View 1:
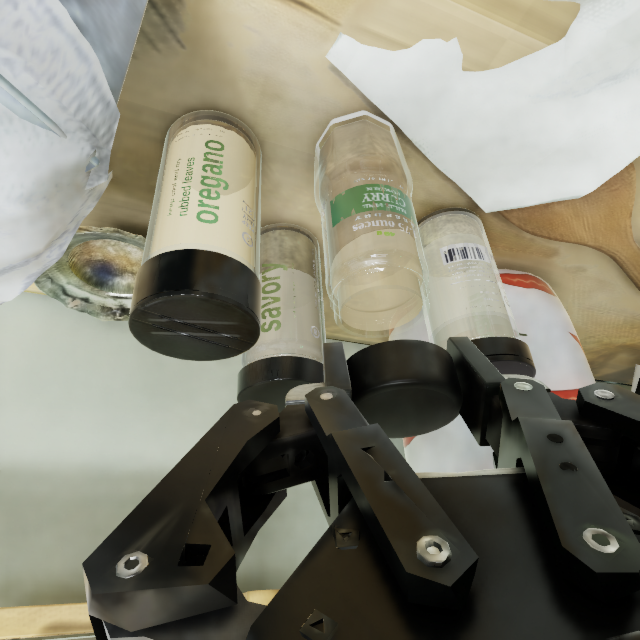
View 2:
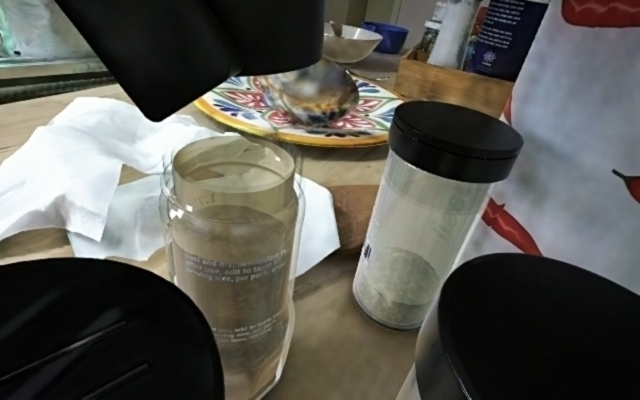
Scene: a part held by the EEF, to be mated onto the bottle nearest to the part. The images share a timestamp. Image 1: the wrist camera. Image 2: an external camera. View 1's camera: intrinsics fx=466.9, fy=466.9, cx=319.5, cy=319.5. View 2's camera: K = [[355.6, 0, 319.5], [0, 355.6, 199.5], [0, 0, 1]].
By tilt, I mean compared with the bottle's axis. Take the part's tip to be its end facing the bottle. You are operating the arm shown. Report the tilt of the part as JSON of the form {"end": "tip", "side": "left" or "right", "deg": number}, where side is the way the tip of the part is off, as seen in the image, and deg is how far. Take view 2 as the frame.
{"end": "tip", "side": "right", "deg": 6}
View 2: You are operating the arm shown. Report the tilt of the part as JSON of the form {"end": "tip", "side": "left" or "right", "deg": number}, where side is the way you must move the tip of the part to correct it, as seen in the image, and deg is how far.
{"end": "tip", "side": "left", "deg": 6}
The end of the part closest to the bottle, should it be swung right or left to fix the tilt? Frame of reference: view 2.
It should be swung left.
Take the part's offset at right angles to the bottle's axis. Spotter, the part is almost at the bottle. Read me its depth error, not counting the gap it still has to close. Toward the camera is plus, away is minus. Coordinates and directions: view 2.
-1.9 mm
